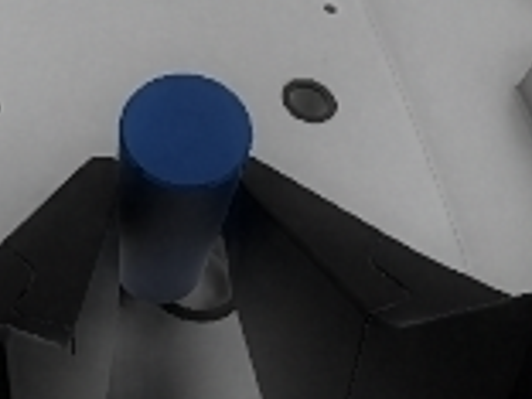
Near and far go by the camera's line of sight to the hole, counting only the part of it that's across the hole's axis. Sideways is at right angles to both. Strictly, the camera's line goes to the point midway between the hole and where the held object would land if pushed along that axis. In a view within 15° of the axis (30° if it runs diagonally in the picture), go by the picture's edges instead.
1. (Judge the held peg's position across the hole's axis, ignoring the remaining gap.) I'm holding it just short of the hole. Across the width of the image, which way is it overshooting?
To the left.
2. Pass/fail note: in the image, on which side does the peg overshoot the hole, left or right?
Left
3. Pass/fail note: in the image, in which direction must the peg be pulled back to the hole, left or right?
Right
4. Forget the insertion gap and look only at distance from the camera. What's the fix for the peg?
Move it away from the camera.
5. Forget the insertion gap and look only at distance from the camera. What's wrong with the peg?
Too close to the camera.
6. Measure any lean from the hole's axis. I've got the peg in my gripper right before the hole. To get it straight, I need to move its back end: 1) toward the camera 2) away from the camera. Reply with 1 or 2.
2
